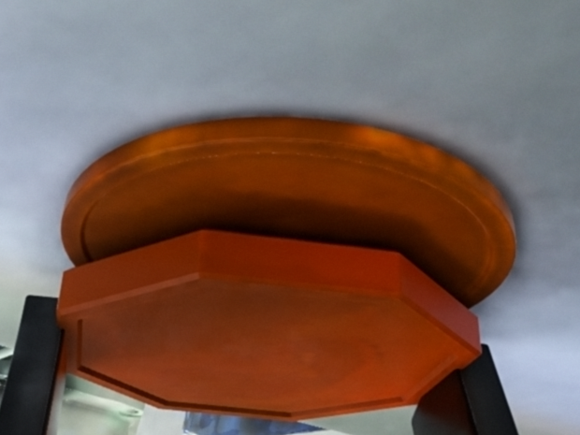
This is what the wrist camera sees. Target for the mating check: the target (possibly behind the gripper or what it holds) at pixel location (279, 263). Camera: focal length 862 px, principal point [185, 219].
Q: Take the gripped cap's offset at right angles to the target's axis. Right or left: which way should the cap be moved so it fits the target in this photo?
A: right
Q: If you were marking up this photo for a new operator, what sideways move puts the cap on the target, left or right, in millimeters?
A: Right, 3 mm
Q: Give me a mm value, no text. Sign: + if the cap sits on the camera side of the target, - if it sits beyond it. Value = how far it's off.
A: -17
